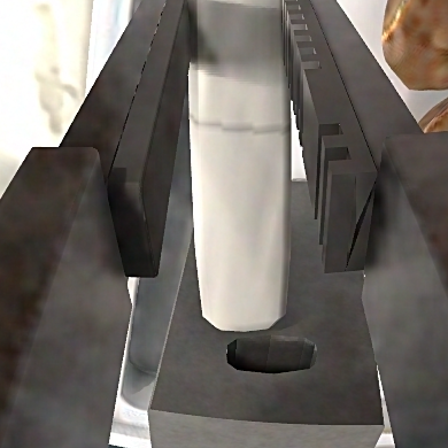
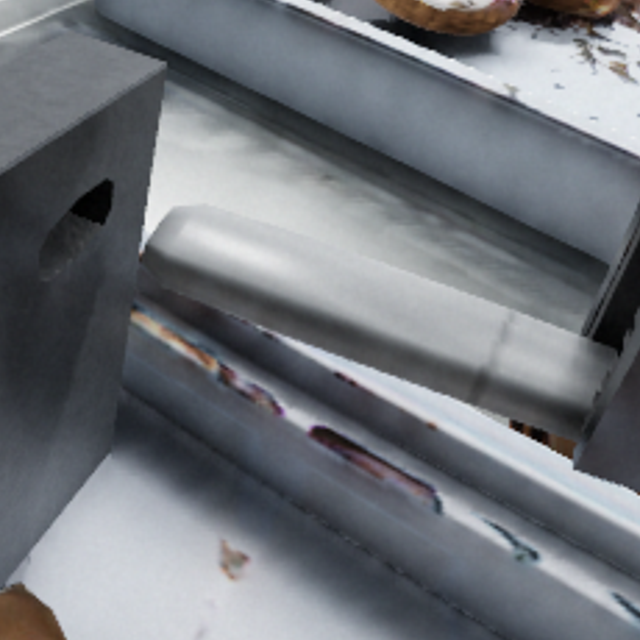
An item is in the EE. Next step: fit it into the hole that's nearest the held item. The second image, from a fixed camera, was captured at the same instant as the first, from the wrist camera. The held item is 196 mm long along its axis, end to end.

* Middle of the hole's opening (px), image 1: (272, 353)
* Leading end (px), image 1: (244, 325)
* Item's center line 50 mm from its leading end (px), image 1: (242, 151)
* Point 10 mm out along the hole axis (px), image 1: (276, 329)
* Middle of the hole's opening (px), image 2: (77, 229)
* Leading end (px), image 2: (153, 232)
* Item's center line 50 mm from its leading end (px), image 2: (442, 339)
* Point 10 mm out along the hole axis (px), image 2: (128, 250)
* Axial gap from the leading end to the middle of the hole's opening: 10.6 mm
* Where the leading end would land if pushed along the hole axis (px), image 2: (101, 210)
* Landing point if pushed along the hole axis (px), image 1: (241, 350)

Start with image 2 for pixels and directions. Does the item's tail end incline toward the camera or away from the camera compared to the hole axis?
Away

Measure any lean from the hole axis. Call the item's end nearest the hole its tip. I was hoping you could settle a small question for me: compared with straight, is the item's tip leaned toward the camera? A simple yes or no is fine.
Yes

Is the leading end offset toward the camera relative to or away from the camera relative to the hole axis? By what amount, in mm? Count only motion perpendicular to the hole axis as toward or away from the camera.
Away, 6.4 mm

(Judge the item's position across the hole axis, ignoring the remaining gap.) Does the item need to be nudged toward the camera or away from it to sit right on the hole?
Toward it
